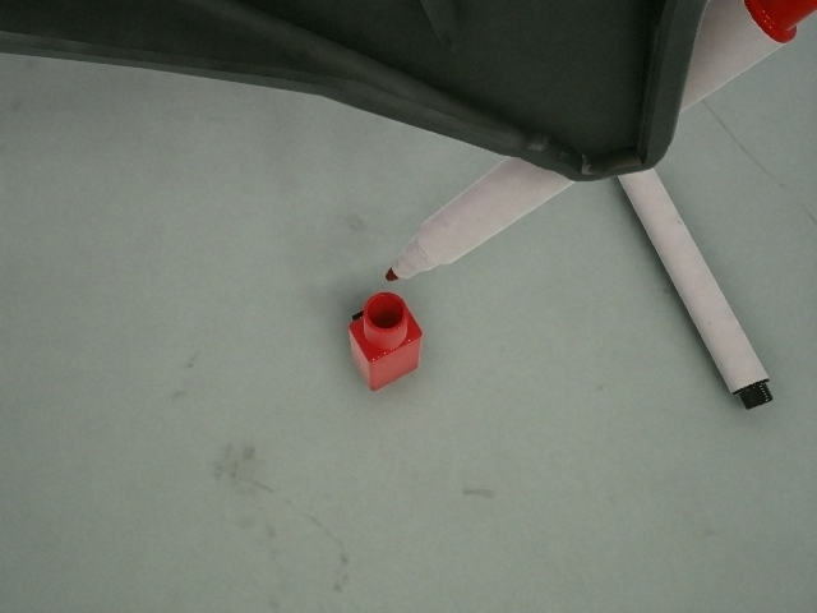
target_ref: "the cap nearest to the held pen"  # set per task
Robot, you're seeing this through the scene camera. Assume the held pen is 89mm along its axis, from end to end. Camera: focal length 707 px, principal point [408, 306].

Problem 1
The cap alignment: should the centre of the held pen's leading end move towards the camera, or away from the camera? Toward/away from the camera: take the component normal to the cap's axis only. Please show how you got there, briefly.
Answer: Lower end at [388, 277], cap at [385, 312]
Gap along the axis ≈ 3.6 mm
Pushed straight in, it lands at [388, 285]
Its miss has a component of 27.1 px away from the camera
Scale that way ≈ 4.4 px/mm
Offset = 27.1 / 4.4 = 6.2 mm
Answer: Towards
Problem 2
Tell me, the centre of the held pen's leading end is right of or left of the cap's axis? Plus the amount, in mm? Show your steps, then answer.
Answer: Lower end at [388, 277], cap at [385, 312]
Gap along the axis ≈ 3.6 mm
Pushed straight in, it lands at [388, 285]
Its miss has a component of 3.0 px right
Scale that way ≈ 4.79 px/mm
Offset = 3.0 / 4.79 = 0.6 mm
Answer: Right, 0.6 mm
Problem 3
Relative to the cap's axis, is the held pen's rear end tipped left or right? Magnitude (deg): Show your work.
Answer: Lower end at [388, 277]
50 mm back along its center line: [556, 157]
If it were straight, that would be at [389, 126]
The difference has a component of 172.6 px right
At about 6.85 px/mm, that's 172.6 / 6.85 = 25.2 mm
Its rear end leans asin(25.2 / 50) = 30° that way, so its lower end points left
Answer: Right, 30 degrees
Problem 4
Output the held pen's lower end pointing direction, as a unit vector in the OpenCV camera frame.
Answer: [-0.53, 0.33, 0.78]
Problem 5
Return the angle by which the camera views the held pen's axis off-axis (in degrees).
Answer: 38 degrees
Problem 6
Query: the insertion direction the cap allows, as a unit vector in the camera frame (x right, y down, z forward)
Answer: [-0.03, 0.39, 0.92]
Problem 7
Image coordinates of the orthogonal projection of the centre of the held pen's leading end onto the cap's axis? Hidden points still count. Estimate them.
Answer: [385, 305]
